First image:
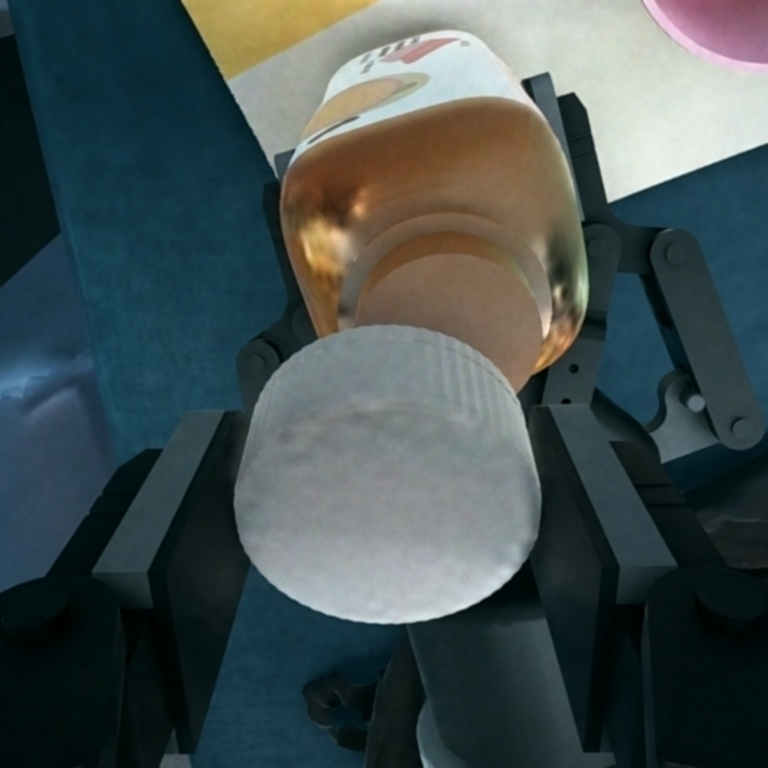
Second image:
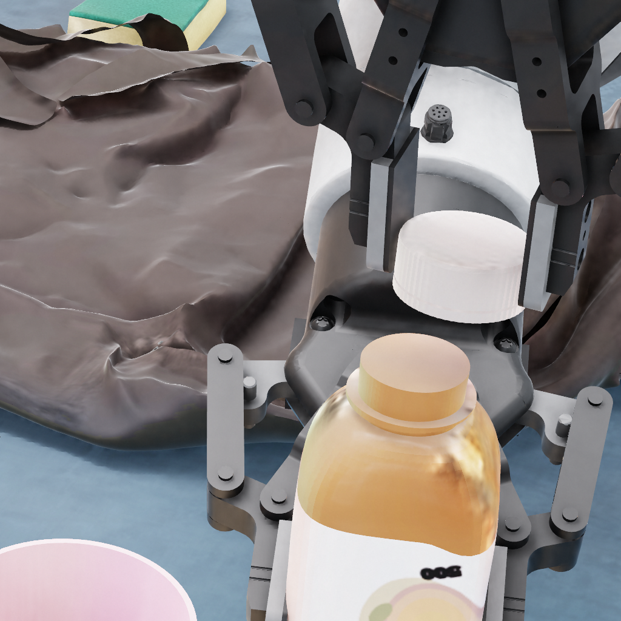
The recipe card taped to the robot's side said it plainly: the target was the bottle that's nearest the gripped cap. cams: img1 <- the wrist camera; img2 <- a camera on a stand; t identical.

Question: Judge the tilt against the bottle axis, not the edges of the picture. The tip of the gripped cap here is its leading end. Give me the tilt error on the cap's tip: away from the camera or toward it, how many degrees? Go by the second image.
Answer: Toward the camera, 4°

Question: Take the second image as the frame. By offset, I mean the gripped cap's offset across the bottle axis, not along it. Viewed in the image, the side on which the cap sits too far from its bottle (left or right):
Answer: Right

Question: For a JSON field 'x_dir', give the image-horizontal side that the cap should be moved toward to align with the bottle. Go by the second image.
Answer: left
